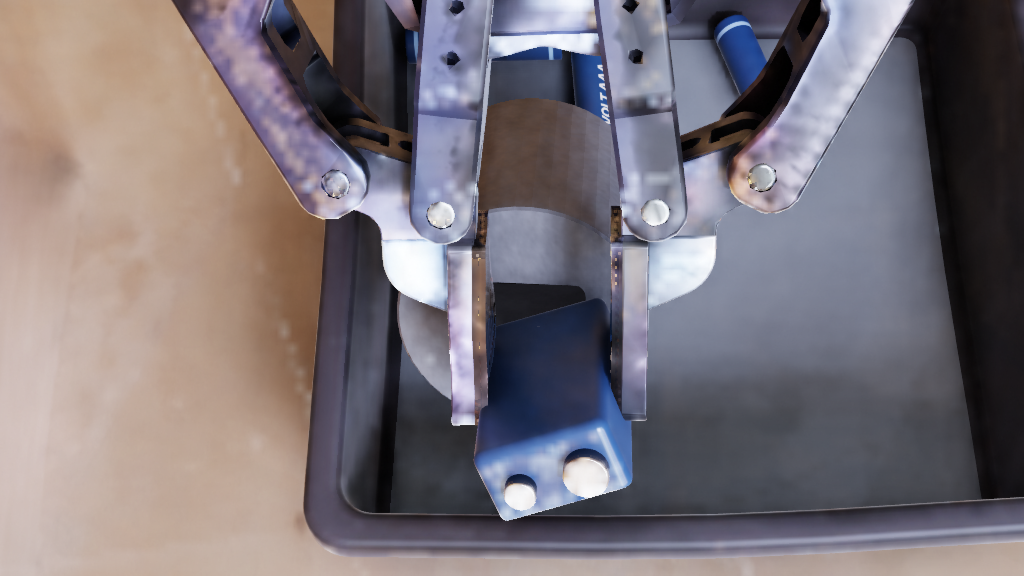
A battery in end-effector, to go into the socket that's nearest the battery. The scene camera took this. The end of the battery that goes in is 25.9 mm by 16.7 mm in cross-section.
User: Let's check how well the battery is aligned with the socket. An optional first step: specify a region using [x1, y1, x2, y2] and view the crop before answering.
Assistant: [350, 226, 700, 576]
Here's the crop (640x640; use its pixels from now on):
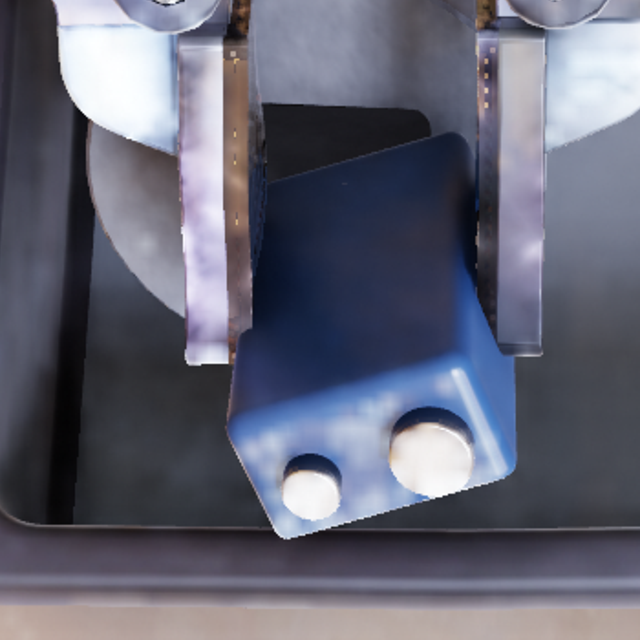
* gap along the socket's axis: 0.45 cm
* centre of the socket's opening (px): (314, 171)
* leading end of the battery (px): (384, 209)
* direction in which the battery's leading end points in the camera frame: [0.05, -0.50, 0.86]
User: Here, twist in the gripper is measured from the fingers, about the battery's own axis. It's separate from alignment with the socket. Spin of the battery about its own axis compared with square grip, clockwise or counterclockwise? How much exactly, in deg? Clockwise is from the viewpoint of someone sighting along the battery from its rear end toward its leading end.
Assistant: counterclockwise, 18°
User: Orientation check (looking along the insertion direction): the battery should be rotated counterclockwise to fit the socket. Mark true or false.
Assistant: False
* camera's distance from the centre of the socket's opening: 36.0 cm
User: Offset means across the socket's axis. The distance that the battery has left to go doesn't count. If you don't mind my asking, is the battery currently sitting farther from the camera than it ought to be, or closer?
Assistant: farther
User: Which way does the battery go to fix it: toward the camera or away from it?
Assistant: Toward the camera, 1.4 mm.
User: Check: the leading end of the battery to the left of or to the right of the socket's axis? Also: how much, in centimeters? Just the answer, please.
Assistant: right, 0.81 cm
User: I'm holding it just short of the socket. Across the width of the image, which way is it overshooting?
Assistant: To the right.
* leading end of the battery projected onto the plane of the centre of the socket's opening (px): (385, 188)
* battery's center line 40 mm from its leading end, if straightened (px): (369, 422)
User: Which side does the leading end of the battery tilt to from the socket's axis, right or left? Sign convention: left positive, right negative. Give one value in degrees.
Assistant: +1
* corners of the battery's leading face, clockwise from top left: (255, 179), (466, 119), (512, 239), (305, 296)
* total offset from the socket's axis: 0.82 cm
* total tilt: 1°
